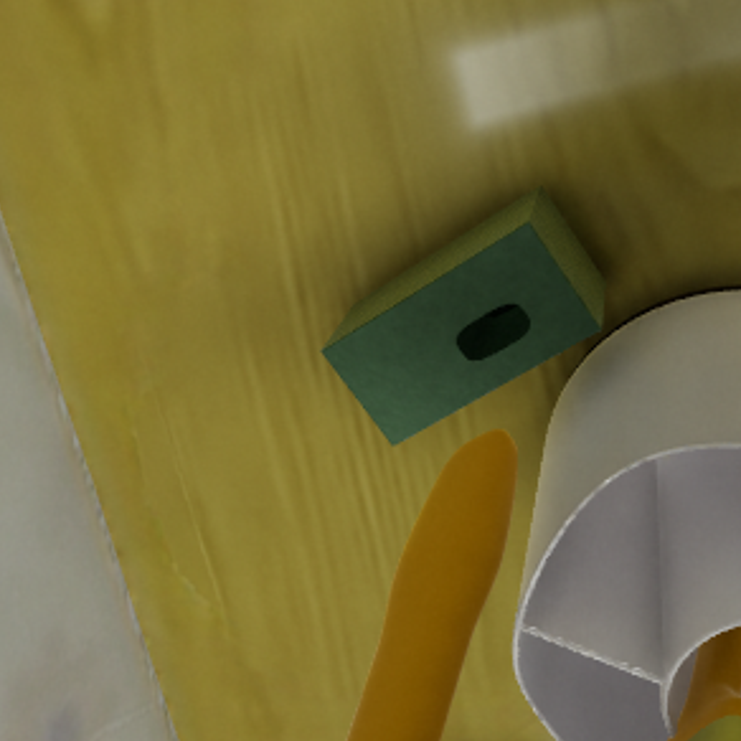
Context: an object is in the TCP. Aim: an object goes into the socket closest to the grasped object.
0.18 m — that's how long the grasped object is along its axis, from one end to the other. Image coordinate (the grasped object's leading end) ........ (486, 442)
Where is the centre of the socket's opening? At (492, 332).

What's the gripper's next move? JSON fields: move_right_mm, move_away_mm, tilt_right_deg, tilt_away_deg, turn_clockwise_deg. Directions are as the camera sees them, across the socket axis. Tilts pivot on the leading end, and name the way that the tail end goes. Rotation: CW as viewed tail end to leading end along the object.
{"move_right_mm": -6.7, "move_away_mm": -1.3, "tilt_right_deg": 1, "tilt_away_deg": -2, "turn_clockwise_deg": 0}
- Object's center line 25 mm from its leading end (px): (468, 501)
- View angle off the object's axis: 31°
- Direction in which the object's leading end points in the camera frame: [0.20, -0.42, 0.89]
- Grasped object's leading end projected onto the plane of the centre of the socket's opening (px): (514, 343)
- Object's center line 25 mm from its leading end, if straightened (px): (471, 499)
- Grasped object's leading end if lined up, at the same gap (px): (460, 428)
